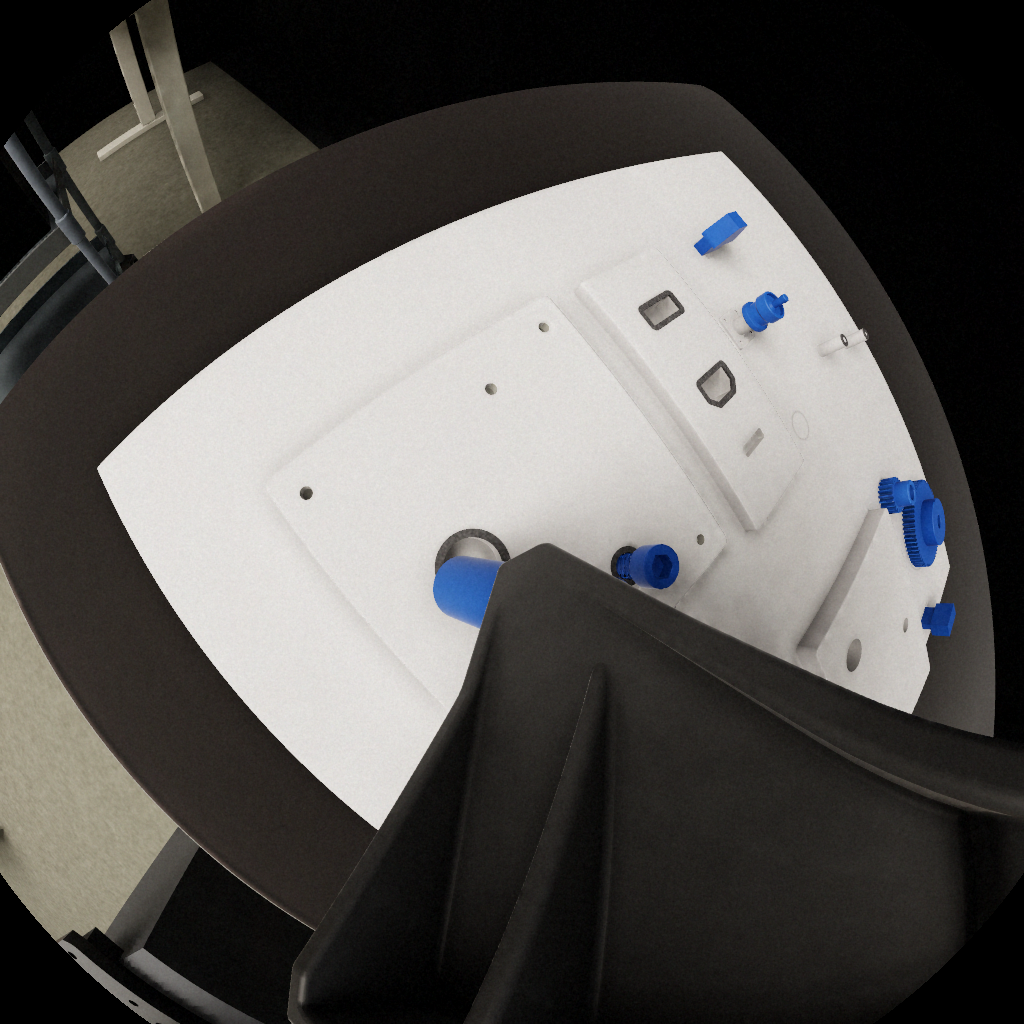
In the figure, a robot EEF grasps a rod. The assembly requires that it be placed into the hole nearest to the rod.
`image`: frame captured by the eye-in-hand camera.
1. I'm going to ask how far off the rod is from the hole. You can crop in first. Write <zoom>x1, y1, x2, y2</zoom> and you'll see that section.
<zoom>350, 490, 540, 680</zoom>
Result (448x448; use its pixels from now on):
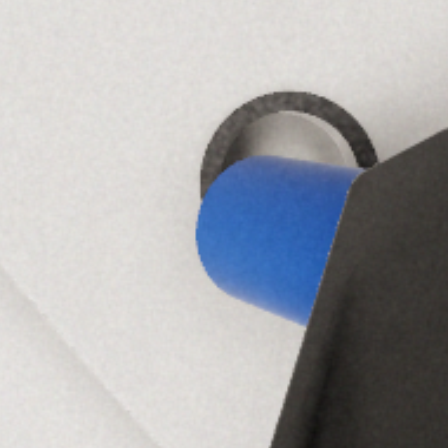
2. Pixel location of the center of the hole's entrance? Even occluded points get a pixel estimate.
(292, 183)
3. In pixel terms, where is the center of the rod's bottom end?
(261, 228)
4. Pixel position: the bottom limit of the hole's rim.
(292, 255)
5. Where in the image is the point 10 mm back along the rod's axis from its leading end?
(310, 242)
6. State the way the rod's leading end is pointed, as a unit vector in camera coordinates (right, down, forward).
[-0.58, 0.01, 0.81]
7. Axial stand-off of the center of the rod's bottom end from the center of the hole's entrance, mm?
Hard to tell when looking along the axis: about 1 to 14 mm. A look from the side would settle it.
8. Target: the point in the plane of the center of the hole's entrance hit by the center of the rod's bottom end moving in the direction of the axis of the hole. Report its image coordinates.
(248, 223)
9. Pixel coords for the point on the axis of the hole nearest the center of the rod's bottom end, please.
(308, 185)
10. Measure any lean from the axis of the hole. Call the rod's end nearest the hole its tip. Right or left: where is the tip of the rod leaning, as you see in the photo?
left
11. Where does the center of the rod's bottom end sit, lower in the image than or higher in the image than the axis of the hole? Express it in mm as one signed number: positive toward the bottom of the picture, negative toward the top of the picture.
4.7
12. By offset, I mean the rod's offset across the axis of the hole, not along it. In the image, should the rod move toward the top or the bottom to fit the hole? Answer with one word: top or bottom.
top
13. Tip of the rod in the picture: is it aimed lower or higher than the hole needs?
higher
